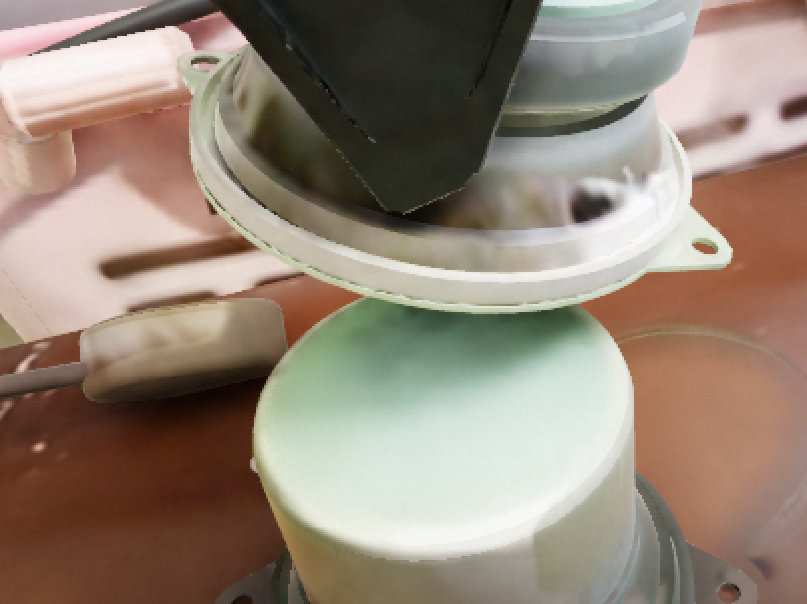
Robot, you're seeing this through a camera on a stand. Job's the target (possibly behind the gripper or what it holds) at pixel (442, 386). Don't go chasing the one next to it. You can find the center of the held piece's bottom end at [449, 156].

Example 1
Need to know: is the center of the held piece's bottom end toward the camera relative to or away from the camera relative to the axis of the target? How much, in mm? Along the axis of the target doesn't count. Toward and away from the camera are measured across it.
29.1 mm away
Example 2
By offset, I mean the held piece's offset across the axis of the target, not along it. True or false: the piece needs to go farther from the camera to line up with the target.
False
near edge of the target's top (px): [464, 537]
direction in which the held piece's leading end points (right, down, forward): [-0.20, 0.76, 0.61]
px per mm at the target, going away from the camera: 4.8
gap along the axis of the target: 20.7 mm
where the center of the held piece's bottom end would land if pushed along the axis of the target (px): [465, 260]
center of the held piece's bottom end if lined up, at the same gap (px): [421, 276]
